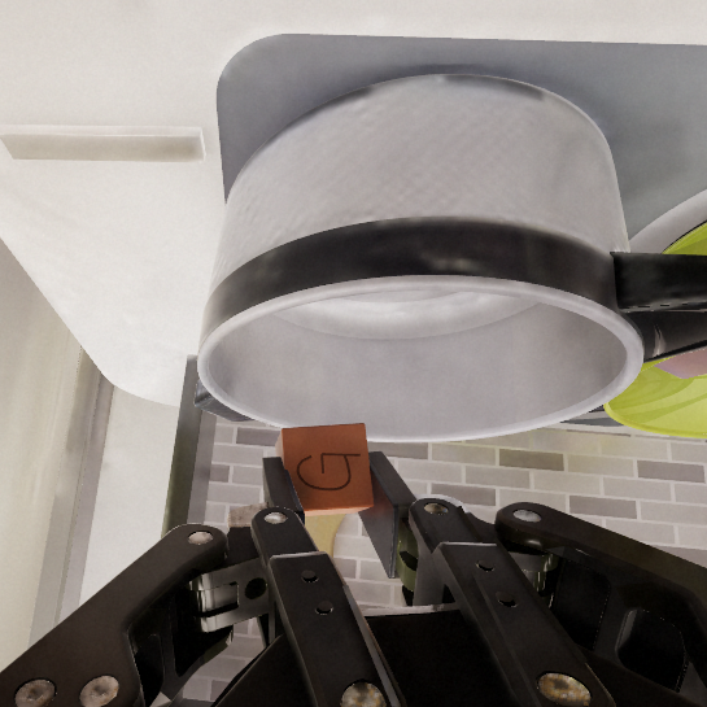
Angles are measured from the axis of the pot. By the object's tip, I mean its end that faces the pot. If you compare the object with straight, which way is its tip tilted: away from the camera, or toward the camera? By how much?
Toward the camera, 4.3 degrees

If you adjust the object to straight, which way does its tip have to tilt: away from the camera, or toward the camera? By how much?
Away from the camera, 4.3 degrees

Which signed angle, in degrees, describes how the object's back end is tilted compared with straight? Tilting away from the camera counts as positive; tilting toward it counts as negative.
+4.3°

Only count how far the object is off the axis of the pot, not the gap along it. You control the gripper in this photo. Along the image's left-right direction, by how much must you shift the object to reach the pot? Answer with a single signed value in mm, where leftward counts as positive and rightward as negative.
-23.0 mm

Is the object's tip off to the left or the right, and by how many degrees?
The left, 8.6°

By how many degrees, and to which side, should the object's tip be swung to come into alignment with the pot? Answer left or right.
8.6 degrees, right

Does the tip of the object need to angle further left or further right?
Further right
